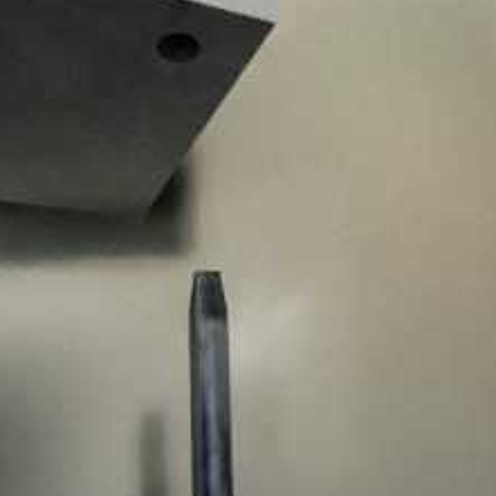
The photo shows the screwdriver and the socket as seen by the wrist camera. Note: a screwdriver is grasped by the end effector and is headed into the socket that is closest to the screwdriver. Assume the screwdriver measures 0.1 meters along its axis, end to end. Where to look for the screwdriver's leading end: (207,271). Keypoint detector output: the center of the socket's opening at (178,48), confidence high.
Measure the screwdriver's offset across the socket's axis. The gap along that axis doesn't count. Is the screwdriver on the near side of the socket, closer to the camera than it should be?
No
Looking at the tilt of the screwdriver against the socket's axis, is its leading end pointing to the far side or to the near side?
near side
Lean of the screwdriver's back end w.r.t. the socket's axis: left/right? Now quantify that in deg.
0°
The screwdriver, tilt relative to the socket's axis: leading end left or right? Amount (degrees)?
0°
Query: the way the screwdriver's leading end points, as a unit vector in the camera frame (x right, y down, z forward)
[-0.01, -0.97, 0.23]
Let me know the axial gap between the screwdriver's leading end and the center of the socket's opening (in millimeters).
33
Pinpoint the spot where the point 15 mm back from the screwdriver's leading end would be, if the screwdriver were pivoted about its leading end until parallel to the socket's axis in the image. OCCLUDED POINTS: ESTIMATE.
(209,385)
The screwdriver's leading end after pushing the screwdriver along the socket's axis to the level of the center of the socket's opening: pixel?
(203,61)
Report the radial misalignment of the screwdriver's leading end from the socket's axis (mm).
5
